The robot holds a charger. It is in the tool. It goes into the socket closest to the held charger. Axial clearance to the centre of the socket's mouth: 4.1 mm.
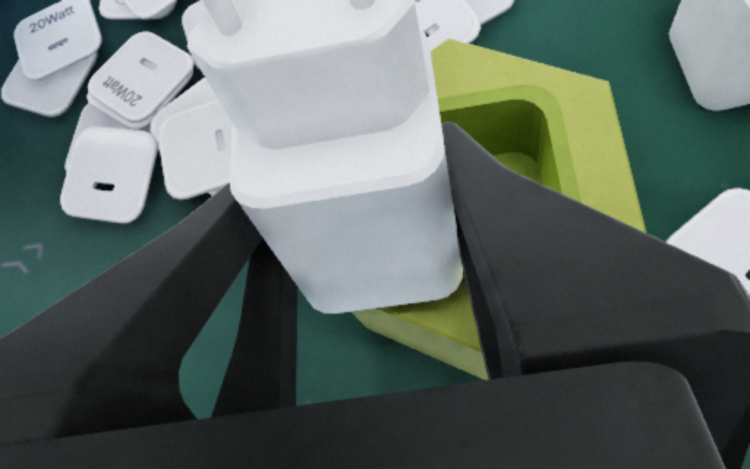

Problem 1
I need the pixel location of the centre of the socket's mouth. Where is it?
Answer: [469, 181]

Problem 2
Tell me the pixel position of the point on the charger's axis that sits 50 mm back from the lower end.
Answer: [320, 78]

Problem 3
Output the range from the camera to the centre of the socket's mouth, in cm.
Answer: 14.5 cm

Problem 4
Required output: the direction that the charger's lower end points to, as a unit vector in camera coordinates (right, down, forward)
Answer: [0.18, 0.47, 0.86]

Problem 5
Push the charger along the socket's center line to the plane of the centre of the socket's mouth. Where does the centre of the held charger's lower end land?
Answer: [383, 243]

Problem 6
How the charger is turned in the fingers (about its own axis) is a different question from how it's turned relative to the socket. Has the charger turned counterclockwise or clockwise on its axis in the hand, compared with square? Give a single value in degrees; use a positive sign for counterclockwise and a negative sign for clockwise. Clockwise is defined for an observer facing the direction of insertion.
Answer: -1

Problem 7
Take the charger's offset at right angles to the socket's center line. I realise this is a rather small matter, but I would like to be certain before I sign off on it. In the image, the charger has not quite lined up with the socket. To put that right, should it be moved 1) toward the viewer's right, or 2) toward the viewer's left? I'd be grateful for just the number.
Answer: 1

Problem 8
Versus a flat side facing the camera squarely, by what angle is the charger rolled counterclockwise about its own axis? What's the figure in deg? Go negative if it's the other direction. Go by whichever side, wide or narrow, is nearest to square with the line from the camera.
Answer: -14

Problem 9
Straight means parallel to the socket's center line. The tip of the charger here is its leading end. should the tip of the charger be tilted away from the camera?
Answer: yes

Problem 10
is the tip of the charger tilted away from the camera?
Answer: no

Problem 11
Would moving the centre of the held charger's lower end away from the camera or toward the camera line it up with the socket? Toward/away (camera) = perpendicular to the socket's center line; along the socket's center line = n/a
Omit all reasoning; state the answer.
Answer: away

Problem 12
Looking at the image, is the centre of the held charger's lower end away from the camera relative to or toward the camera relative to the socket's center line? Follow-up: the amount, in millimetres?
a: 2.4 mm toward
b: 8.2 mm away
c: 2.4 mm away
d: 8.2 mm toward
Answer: d
